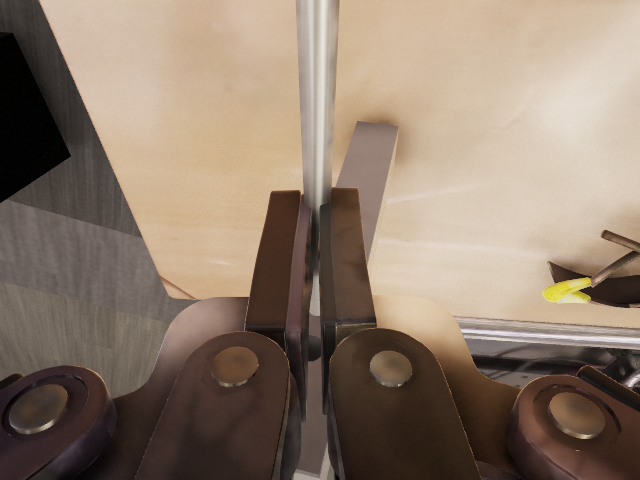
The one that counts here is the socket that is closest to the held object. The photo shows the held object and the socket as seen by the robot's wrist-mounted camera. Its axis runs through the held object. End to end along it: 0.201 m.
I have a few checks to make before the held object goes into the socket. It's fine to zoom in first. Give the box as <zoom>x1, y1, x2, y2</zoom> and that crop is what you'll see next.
<zoom>210, 230, 370, 390</zoom>
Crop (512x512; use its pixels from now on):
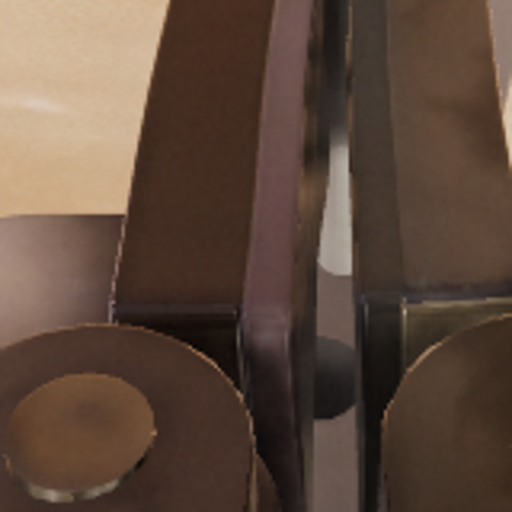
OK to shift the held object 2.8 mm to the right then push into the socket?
Not yet. That move goes the wrong way. Tilt the held object's tail end 3° further from the camera, pivoting on its leading end. Shift the held object 2.8 mm to the left. Then slide it straight in.
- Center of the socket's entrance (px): (317,376)
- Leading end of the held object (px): (343,253)
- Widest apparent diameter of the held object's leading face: 57 px
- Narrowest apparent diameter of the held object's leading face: 50 px
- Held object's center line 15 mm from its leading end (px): (338,146)
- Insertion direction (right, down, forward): [0.02, 0.66, 0.75]
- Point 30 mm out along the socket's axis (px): (301,175)
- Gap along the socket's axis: 19.6 mm
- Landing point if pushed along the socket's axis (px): (349,375)
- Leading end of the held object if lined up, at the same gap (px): (307,254)
